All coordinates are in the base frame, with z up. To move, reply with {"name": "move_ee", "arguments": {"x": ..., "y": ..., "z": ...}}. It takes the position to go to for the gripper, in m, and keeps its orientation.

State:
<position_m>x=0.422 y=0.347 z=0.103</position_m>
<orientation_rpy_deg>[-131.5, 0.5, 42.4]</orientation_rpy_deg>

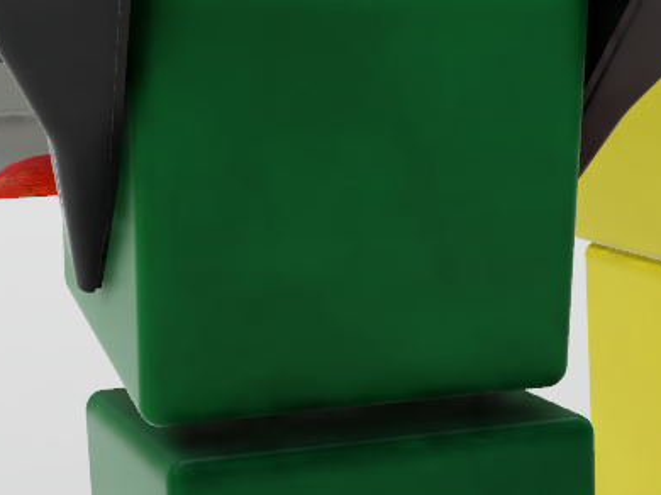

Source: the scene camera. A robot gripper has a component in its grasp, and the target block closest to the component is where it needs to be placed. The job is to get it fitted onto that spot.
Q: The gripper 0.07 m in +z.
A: {"name": "move_ee", "arguments": {"x": 0.422, "y": 0.347, "z": 0.173}}
